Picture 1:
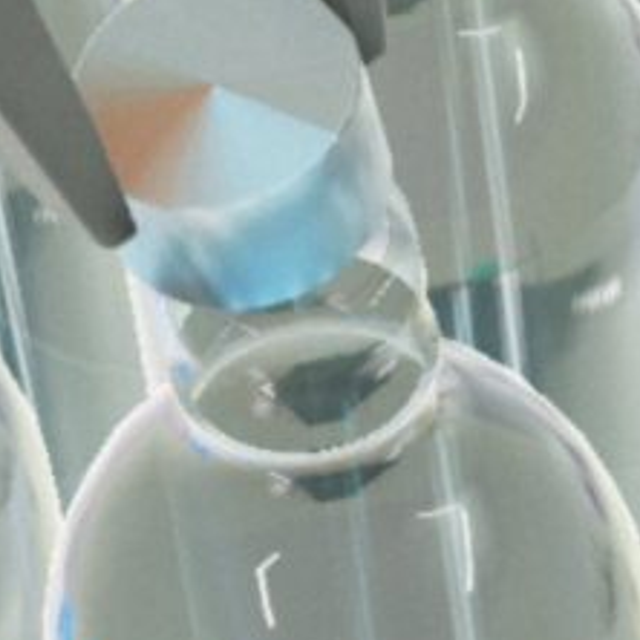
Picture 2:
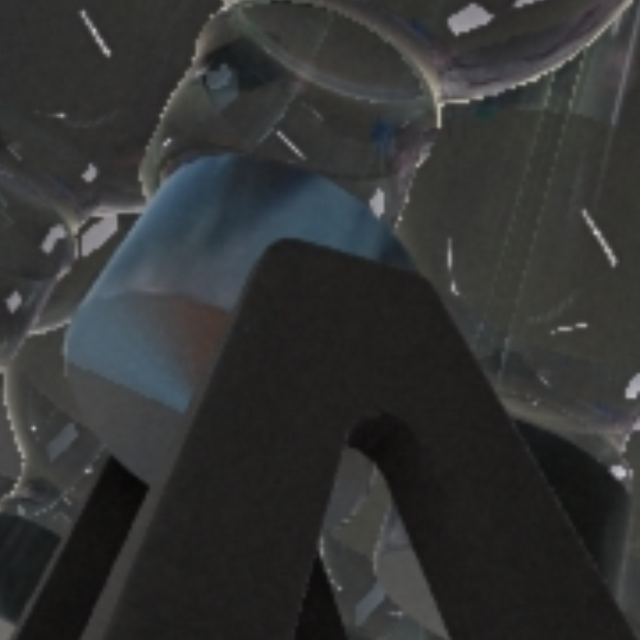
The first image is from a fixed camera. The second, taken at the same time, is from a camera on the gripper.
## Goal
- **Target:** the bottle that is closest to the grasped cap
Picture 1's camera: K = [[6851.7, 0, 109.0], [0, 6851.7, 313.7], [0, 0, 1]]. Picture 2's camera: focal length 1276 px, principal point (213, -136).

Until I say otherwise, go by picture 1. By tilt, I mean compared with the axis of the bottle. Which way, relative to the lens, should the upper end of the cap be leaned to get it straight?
Away from the lens

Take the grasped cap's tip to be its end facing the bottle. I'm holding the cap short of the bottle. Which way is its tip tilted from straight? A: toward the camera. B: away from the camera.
B

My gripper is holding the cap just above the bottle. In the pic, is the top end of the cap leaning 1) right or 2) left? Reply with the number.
2

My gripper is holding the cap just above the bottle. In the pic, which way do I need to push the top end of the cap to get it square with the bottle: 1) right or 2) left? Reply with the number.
1

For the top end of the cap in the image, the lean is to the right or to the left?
left

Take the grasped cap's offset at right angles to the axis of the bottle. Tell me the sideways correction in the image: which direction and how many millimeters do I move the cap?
Right, 3 mm

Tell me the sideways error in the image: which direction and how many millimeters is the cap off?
Left, 3 mm

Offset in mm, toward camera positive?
-3 mm

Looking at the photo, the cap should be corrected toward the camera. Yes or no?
Yes

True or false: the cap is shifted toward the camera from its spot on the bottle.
False
